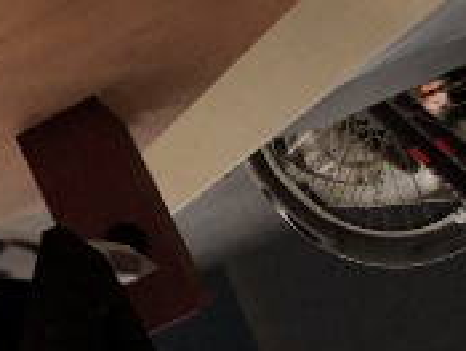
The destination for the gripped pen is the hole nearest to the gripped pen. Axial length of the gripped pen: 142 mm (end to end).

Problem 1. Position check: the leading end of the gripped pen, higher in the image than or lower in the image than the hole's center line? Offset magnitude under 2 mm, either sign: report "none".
lower
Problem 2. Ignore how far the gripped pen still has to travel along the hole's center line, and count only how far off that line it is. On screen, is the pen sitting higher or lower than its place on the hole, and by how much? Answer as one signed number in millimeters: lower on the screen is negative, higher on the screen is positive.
-5.0 mm
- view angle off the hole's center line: 11°
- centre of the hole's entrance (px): [125, 245]
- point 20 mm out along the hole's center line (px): [105, 242]
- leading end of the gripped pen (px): [155, 267]
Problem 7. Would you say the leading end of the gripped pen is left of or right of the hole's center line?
right
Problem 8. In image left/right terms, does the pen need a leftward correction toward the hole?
Yes
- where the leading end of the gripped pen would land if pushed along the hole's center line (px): [157, 267]
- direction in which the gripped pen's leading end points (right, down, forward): [0.43, 0.13, 0.89]
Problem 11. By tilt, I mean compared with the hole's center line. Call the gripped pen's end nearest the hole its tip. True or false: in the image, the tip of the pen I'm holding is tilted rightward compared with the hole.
True
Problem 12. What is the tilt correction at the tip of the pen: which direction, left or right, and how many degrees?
Left, 15°
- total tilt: 15°
